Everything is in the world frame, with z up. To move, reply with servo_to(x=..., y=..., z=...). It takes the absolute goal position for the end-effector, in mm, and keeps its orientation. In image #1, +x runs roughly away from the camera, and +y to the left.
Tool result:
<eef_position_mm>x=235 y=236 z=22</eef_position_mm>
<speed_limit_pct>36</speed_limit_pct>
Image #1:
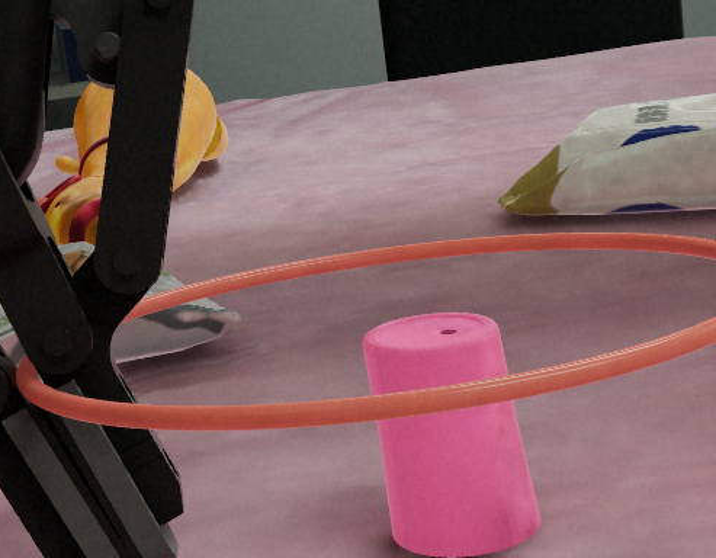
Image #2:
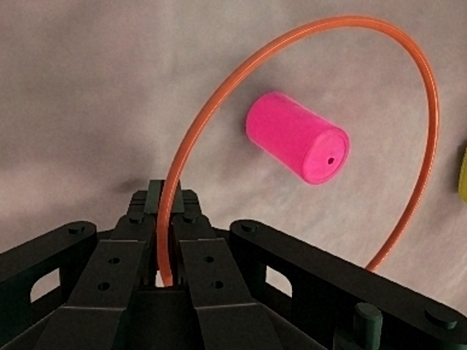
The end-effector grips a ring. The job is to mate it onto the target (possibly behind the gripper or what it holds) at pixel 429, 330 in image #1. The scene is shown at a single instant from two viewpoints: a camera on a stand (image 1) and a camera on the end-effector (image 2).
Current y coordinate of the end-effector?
236 mm
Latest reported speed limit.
36%
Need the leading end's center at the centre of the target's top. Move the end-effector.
servo_to(x=249, y=231, z=16)
